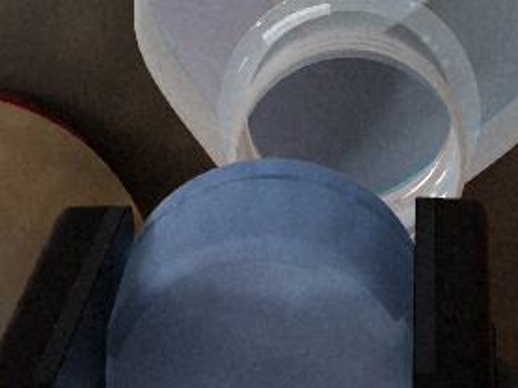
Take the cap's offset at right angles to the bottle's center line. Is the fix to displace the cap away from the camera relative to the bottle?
No

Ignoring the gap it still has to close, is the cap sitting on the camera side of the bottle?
No

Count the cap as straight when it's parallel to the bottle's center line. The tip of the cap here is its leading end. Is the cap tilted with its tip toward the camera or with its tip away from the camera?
It's tilted 6° with its tip toward the camera.

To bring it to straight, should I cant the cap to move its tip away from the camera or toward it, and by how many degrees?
Tip away from the camera, 6°

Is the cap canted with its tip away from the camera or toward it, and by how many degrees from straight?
Tip toward the camera, 6°

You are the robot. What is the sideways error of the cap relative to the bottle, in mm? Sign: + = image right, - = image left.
-7 mm

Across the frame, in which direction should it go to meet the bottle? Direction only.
right
